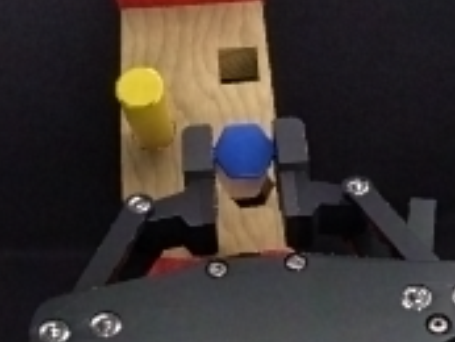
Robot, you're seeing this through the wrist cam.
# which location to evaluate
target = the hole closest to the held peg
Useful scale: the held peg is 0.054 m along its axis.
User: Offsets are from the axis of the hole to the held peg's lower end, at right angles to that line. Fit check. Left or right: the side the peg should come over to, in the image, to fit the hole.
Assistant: Right
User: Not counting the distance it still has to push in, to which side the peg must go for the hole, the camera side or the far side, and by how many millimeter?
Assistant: To the far side, 2 mm.
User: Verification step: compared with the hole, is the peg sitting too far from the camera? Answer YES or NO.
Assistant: NO
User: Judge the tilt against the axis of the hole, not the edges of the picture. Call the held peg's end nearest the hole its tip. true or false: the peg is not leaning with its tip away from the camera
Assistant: false
